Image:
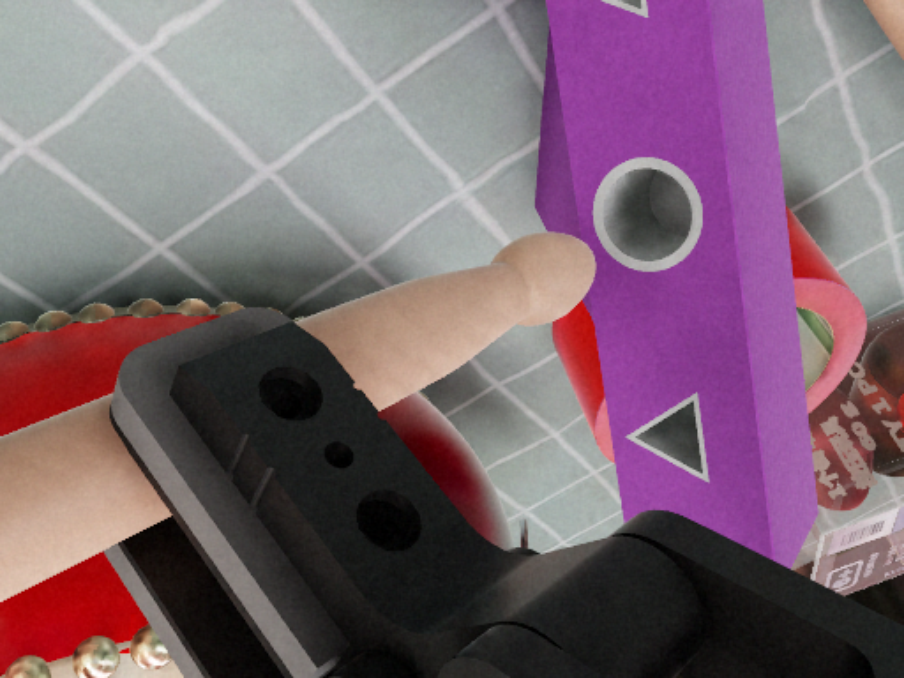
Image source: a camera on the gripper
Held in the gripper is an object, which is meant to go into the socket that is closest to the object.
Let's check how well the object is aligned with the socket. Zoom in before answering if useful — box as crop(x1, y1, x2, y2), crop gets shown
crop(230, 0, 750, 520)
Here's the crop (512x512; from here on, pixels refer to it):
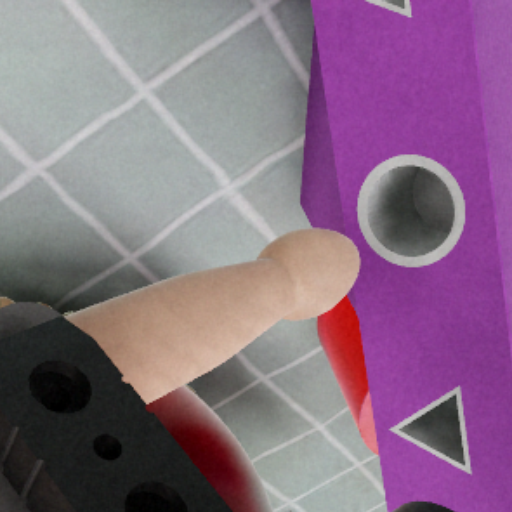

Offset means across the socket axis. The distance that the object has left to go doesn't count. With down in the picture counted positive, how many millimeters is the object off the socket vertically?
2 mm

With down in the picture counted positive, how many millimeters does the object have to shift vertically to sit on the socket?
-2 mm

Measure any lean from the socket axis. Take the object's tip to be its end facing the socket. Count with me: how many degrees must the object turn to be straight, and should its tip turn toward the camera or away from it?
14 degrees, away from the camera.

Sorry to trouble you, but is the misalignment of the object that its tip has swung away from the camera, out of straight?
No

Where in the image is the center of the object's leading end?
(345, 255)

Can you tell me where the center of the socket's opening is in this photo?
(409, 211)

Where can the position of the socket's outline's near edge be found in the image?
(450, 192)

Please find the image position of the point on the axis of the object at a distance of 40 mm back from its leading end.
(177, 329)

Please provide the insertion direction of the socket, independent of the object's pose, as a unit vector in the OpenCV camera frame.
[0.51, -0.26, 0.82]

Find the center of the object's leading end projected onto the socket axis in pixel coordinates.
(339, 242)

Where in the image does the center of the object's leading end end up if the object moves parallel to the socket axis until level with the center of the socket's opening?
(414, 222)
